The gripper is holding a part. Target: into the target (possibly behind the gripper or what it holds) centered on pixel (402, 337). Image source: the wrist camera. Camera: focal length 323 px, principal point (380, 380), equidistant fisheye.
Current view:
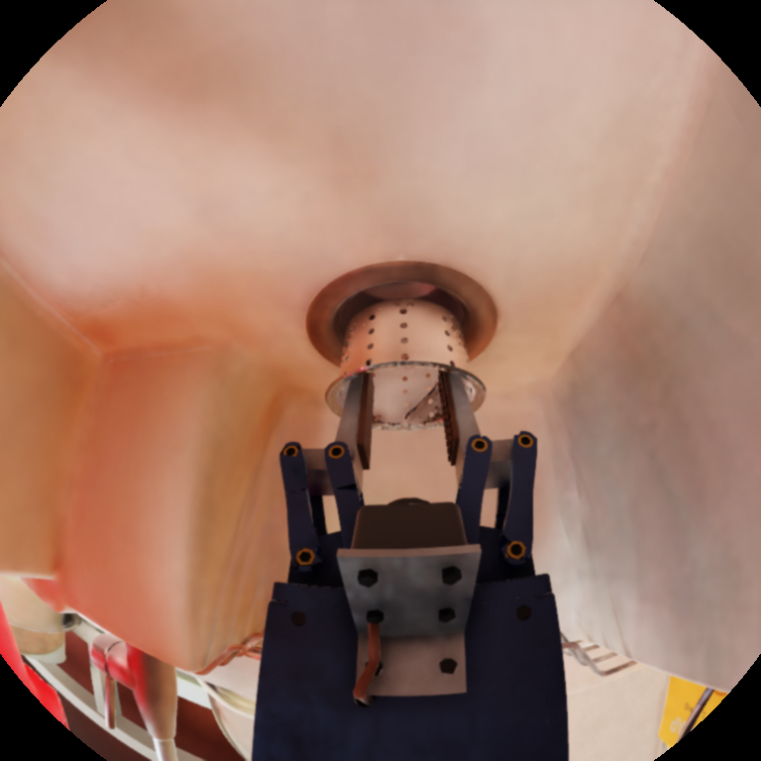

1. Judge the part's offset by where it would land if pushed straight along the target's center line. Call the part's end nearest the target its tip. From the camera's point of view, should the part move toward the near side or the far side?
Toward the far side.

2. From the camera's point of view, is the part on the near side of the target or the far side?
The near side.
